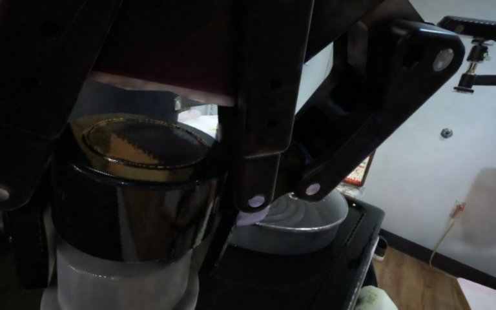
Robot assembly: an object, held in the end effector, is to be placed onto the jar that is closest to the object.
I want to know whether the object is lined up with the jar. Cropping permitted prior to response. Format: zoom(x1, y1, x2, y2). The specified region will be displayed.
zoom(10, 50, 270, 310)
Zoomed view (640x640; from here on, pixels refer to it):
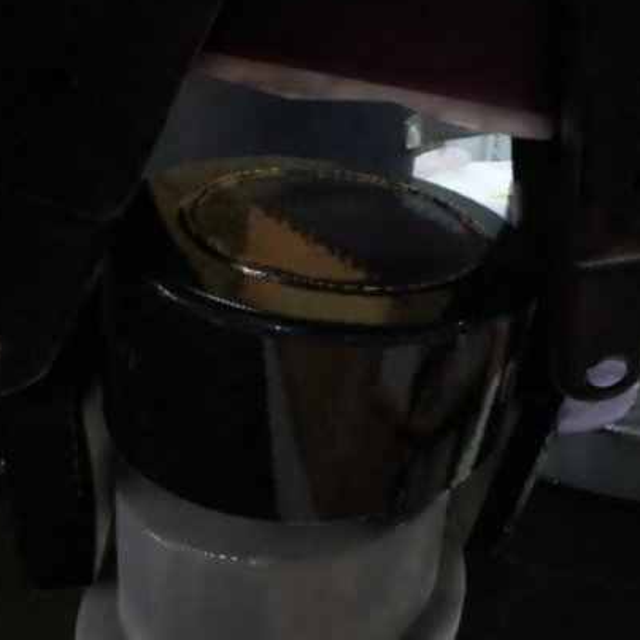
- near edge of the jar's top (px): (289, 562)
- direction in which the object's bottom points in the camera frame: [-0.26, 0.89, 0.38]
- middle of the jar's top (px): (300, 447)
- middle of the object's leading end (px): (326, 382)
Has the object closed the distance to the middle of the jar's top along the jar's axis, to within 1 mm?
no
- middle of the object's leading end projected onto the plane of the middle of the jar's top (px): (321, 452)
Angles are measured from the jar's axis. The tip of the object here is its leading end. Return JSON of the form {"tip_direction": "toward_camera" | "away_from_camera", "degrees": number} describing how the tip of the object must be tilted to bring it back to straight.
{"tip_direction": "toward_camera", "degrees": 6}
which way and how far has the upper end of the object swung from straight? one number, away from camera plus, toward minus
-6°
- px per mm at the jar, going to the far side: 4.7
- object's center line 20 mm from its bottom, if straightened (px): (338, 228)
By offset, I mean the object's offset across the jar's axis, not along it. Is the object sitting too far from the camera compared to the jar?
No
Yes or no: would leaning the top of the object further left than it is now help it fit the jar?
yes
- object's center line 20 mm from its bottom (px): (346, 236)
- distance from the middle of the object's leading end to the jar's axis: 2.7 mm
